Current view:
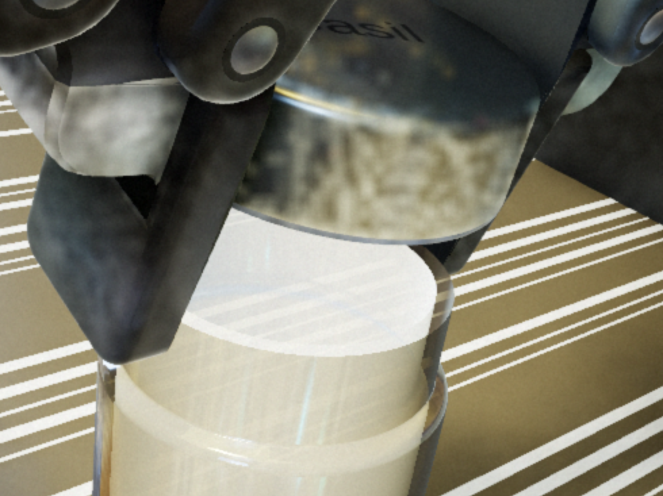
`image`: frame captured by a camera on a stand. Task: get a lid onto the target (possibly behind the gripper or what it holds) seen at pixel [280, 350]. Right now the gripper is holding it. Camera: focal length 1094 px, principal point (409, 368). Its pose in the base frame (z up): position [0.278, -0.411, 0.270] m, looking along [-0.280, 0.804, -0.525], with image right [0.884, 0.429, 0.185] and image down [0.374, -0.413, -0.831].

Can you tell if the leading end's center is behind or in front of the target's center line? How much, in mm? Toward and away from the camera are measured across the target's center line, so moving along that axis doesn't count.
2.2 mm behind

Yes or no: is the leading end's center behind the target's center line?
yes

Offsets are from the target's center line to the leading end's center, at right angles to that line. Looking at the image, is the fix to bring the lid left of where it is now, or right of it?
The fix is to bring it left.

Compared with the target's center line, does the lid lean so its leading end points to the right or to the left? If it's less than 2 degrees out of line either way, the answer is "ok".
left

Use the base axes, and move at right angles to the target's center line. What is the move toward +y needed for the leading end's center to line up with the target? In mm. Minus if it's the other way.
-2.4

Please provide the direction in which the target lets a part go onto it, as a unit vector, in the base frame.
[0.00, 0.00, -1.00]

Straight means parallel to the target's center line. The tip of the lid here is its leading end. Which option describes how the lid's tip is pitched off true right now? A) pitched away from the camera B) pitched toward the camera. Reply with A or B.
A

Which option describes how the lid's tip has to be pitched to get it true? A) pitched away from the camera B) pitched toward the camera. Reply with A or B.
B

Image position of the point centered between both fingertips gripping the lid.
(255, 275)

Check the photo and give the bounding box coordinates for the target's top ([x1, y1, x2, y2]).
[105, 268, 446, 455]

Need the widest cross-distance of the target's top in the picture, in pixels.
344

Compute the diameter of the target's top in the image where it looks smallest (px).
181

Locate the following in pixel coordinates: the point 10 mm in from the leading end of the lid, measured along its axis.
(340, 60)

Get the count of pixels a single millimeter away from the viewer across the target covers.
4.2

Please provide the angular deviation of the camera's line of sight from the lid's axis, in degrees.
66

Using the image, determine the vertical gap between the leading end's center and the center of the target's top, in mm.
27.0

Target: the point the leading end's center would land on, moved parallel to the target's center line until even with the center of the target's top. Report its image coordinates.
(289, 342)
